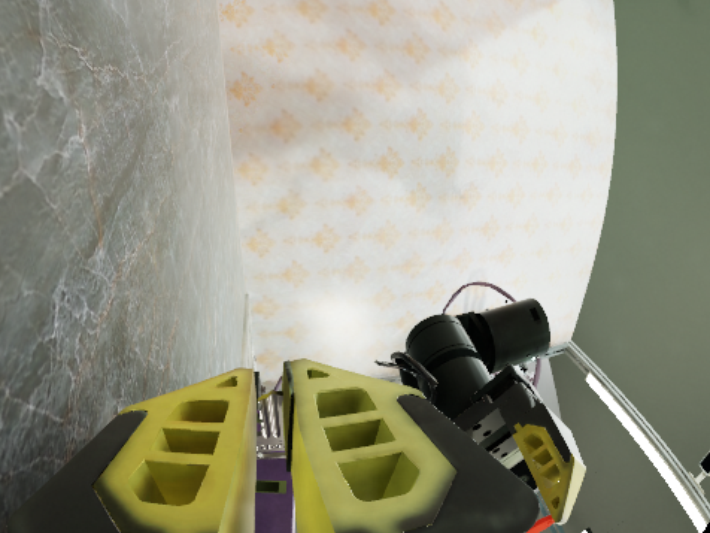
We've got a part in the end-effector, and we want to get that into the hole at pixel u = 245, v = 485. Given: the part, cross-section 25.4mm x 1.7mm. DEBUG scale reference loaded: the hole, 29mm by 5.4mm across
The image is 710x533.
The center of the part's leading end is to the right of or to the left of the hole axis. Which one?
Right
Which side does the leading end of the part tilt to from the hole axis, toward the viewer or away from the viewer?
Away
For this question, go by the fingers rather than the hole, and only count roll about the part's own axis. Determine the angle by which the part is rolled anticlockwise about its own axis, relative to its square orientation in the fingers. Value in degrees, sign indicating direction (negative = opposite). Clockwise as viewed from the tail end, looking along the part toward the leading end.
1
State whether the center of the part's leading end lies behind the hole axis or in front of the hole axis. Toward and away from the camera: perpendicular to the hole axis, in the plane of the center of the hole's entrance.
In front
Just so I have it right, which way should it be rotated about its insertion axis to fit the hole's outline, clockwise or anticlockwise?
Clockwise
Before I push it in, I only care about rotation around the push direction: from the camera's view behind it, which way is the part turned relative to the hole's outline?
Counterclockwise
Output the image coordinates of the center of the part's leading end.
[277, 456]
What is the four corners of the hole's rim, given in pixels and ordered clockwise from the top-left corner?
[214, 478], [279, 481], [278, 492], [212, 488]
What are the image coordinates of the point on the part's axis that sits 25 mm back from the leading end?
[275, 431]
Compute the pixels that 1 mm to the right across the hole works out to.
2.3
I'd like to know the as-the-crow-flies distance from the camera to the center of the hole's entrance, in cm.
16.9 cm
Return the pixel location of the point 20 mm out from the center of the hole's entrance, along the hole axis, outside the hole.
[240, 463]
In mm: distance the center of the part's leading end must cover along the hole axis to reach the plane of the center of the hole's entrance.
26 mm
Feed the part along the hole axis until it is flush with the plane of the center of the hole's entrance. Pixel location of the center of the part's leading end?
[280, 486]
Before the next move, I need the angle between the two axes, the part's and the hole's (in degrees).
12
